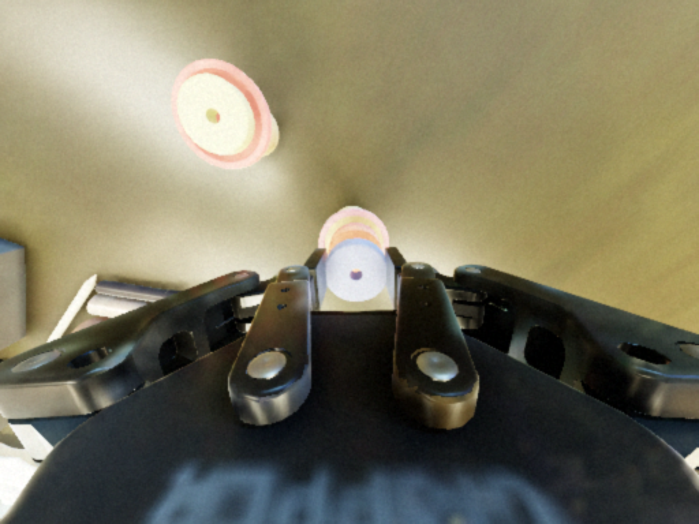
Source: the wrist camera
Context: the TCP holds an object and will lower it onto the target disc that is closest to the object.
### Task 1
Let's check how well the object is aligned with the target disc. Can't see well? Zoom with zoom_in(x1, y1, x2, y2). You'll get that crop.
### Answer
zoom_in(290, 170, 430, 310)
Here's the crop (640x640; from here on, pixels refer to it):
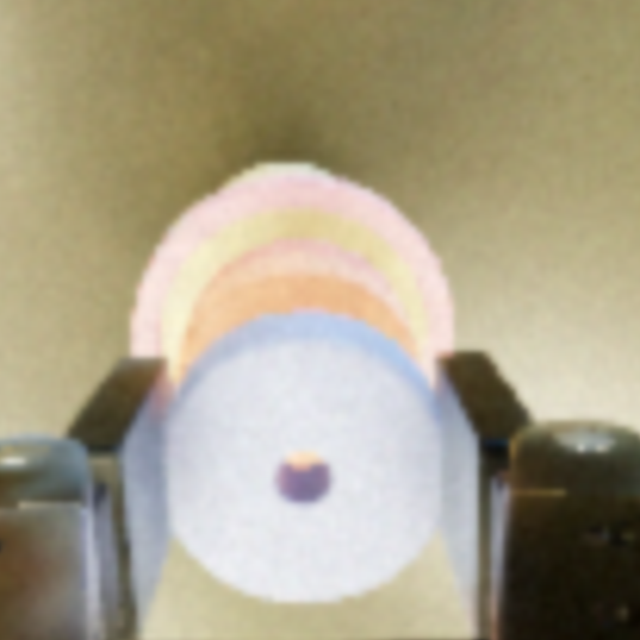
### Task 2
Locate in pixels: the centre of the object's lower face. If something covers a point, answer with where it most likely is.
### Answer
[303, 441]
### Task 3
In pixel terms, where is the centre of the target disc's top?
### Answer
[300, 394]
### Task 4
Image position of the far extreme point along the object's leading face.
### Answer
[321, 561]
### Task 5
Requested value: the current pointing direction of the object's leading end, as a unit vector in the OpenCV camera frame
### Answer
[0.02, -0.40, 0.91]
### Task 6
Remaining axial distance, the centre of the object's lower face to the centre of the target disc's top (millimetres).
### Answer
15.6 mm
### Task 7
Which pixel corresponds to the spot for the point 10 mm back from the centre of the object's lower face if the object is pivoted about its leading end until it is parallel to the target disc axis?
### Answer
[308, 476]
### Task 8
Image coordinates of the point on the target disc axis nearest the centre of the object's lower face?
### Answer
[307, 441]
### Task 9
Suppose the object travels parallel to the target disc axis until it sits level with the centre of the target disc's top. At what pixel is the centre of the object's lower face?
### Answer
[296, 394]
